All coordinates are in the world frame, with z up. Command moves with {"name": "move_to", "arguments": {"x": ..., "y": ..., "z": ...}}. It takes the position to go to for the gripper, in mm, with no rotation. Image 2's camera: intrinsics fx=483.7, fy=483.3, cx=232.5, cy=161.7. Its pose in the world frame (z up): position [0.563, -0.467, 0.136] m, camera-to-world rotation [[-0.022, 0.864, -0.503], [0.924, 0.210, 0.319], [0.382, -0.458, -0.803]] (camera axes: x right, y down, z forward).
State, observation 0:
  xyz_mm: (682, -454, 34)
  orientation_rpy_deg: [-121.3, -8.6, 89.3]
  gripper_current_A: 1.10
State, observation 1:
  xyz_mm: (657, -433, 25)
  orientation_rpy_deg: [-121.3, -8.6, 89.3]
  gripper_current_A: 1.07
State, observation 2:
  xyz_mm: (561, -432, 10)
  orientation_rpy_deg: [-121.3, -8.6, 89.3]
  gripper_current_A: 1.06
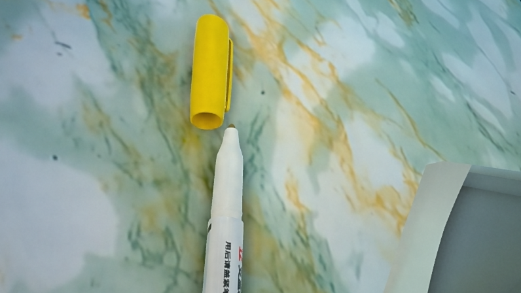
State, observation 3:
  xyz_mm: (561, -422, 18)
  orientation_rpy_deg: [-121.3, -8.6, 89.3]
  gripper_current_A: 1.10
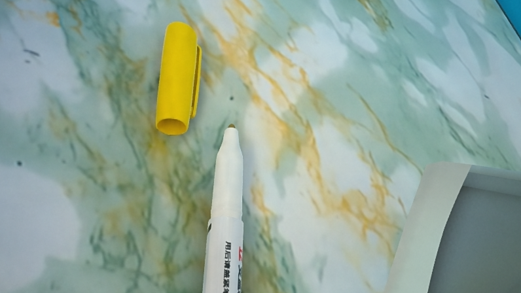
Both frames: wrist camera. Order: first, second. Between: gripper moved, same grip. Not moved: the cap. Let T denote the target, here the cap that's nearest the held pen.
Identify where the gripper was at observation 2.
(561, -432, 10)
